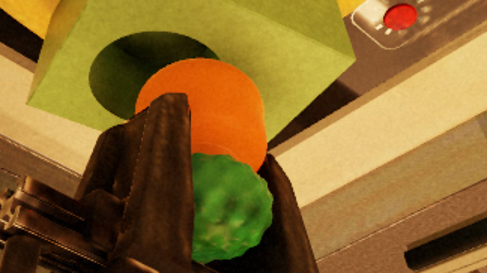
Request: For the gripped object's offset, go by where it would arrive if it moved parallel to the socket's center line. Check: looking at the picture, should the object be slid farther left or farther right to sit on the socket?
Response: Farther left
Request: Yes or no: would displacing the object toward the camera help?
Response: Yes
